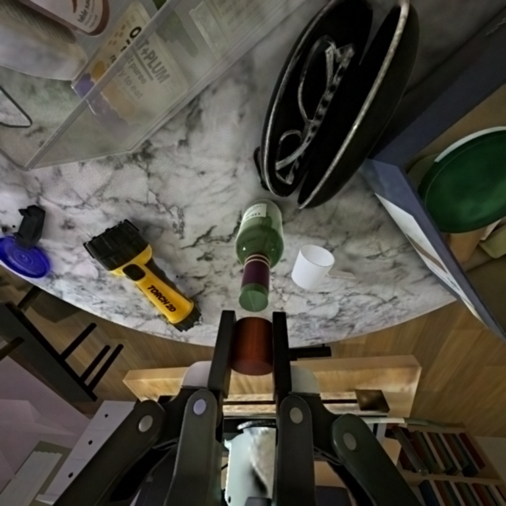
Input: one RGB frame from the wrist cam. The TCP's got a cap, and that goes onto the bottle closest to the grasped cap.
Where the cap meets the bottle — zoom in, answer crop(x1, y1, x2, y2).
crop(200, 260, 340, 400)
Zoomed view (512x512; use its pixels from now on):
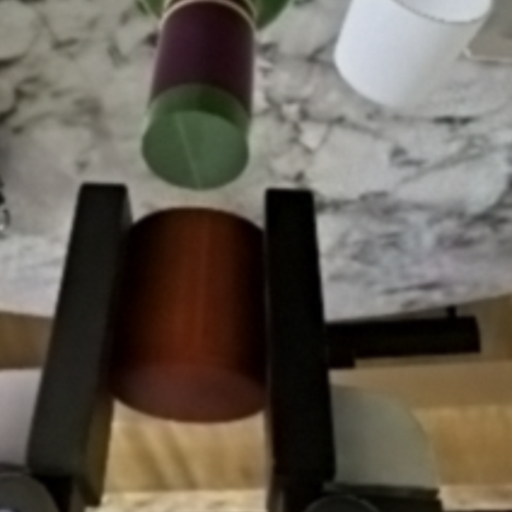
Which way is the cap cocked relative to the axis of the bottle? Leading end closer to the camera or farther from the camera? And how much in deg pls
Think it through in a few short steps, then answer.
If it were straight, the cap would be seen about 52° from end-on
It's seen about 61° from end-on
Its rear end leans 61 - 52 = 9° farther from the camera, so its leading end points closer to the camera
So: 9° closer
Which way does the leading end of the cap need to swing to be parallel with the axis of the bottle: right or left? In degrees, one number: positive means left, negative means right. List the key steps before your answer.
Leading end at (198, 246)
20 mm back along its center line: (190, 380)
If it were straight, that would be at (187, 369)
The difference has a component of 4.9 px right
At about 7.26 px/mm, that's 4.9 / 7.26 = 0.7 mm
Its rear end leans asin(0.7 / 20) = 2° that way, so its leading end points left
So: -2
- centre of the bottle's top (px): (194, 152)
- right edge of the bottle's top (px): (249, 158)
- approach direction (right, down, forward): [0.08, -0.51, 0.85]
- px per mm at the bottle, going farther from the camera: 3.8
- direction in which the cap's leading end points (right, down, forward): [0.06, -0.64, 0.76]
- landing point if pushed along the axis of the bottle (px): (207, 145)
